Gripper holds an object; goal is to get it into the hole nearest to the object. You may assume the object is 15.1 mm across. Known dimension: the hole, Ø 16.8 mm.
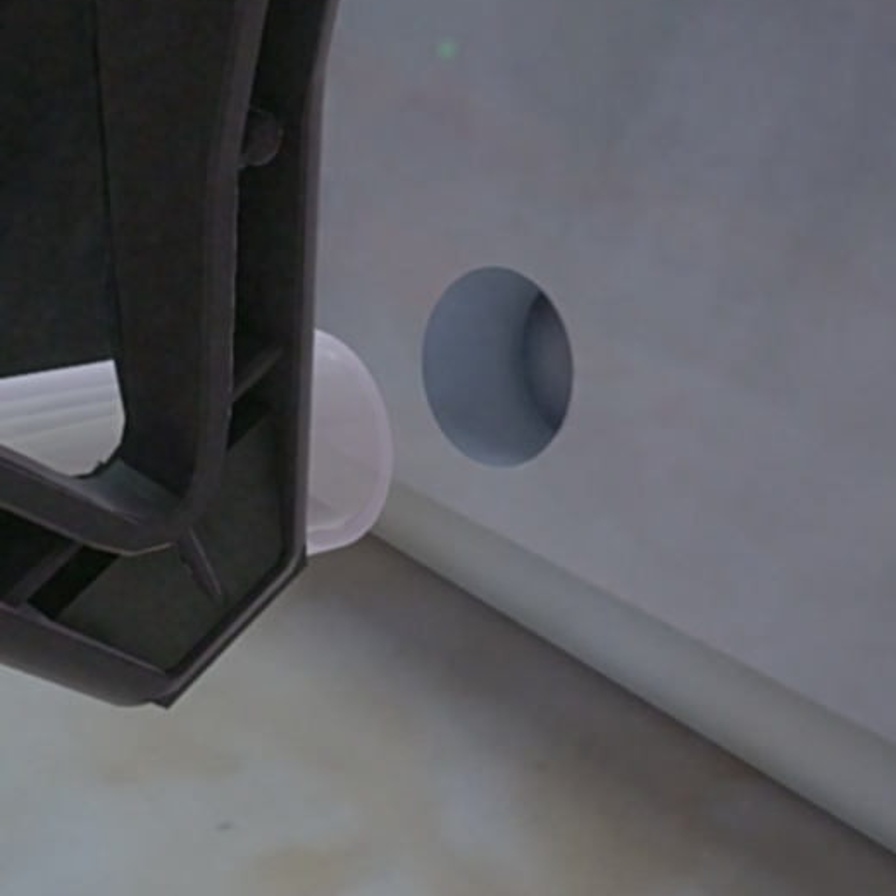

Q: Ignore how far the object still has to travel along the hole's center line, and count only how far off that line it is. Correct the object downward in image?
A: No
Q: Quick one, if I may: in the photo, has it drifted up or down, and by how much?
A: Down, 3.7 mm
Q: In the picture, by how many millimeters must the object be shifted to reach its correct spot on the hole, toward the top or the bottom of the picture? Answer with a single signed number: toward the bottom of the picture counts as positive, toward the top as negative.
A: -3.7 mm
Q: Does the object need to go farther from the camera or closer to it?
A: Farther from the camera, by 9.4 mm.
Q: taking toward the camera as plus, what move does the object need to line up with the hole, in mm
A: -9.4 mm
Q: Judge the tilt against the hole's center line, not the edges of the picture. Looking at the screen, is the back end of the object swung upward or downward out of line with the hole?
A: downward
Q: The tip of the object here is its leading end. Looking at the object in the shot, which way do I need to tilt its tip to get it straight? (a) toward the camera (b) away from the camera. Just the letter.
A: b
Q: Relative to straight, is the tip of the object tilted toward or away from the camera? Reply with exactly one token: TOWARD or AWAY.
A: TOWARD
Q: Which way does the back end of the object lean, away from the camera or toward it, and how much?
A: Away from the camera, 2 degrees.
